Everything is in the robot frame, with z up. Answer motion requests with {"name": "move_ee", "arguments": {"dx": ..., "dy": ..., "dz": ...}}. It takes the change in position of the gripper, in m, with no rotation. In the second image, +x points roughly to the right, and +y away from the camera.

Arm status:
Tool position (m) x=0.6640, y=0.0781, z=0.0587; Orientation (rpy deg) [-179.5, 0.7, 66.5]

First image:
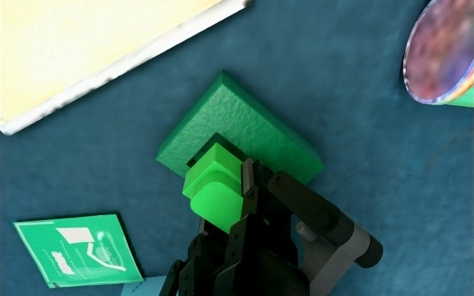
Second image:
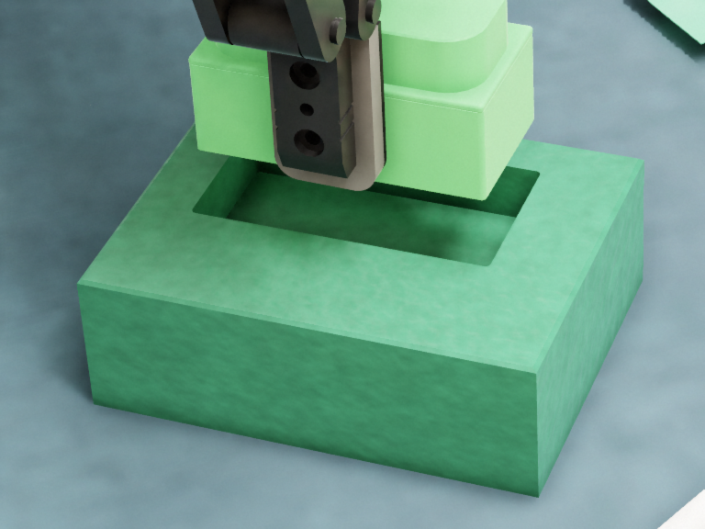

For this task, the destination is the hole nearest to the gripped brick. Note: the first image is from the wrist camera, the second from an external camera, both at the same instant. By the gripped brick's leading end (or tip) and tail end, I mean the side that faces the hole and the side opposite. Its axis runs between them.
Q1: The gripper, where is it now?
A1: x=0.6640, y=0.0781, z=0.0587
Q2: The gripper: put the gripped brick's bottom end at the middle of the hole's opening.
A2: {"name": "move_ee", "arguments": {"dx": -0.0007, "dy": 0.0027, "dz": -0.0169}}
